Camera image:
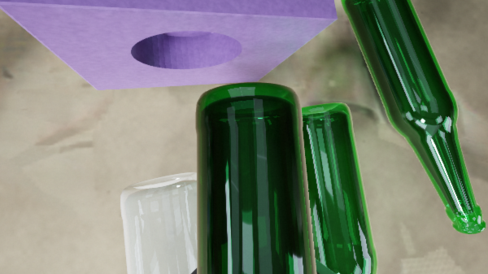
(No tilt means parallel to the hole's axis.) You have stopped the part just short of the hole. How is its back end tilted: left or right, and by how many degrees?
Left, 5°
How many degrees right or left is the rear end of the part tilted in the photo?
5° left.
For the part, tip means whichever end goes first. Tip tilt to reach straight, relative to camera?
5° toward the camera.
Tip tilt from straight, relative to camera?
5° away from the camera.
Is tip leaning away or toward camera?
away
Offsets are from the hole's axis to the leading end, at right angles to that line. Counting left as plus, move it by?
33.8 mm
